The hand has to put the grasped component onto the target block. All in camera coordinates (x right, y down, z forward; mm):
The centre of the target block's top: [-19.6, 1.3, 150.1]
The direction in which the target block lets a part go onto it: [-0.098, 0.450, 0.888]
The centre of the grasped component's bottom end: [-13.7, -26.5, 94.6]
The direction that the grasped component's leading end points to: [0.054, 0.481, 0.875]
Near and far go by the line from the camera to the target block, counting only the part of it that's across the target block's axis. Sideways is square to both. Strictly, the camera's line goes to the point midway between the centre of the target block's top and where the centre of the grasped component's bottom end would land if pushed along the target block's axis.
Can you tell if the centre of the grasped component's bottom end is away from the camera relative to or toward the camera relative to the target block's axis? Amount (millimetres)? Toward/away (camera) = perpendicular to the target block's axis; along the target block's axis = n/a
0 mm
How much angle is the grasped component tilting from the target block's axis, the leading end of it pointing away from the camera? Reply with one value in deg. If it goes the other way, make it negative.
-3
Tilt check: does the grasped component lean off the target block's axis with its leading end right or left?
Right
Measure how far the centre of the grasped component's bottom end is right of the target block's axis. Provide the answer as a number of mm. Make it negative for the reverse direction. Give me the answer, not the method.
0
